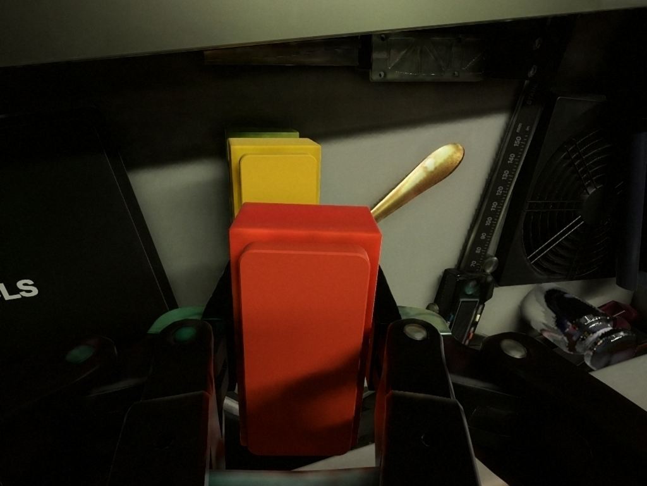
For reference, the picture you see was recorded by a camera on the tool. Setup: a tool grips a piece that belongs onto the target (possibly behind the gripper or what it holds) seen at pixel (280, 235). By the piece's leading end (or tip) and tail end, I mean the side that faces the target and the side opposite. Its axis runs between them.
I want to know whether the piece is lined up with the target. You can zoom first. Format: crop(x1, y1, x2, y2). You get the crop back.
crop(20, 96, 410, 486)
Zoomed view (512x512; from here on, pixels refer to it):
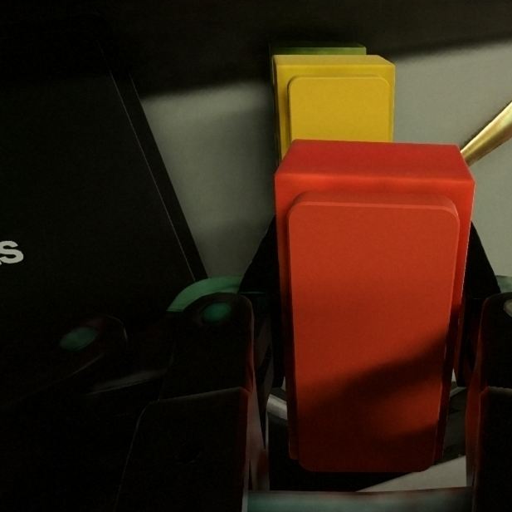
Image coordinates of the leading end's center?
(371, 280)
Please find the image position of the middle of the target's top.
(341, 182)
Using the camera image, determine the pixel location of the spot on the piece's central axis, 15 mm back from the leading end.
(370, 325)
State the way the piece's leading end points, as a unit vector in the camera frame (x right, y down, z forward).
[-0.03, -0.40, 0.92]
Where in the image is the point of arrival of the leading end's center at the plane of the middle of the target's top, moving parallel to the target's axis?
(342, 207)
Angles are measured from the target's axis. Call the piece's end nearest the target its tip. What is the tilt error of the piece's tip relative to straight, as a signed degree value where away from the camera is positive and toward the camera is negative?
+4.7°
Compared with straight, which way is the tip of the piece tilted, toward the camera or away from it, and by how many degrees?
Away from the camera, 4.7°
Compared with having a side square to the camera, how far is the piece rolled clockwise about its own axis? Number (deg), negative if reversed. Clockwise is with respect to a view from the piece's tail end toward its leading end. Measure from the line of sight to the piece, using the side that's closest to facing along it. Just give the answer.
-0.3
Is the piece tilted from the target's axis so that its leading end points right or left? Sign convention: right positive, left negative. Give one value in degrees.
13.0
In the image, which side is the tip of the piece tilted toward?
Right
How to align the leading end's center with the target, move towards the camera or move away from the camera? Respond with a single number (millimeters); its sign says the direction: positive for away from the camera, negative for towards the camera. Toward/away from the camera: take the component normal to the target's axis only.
-7.4
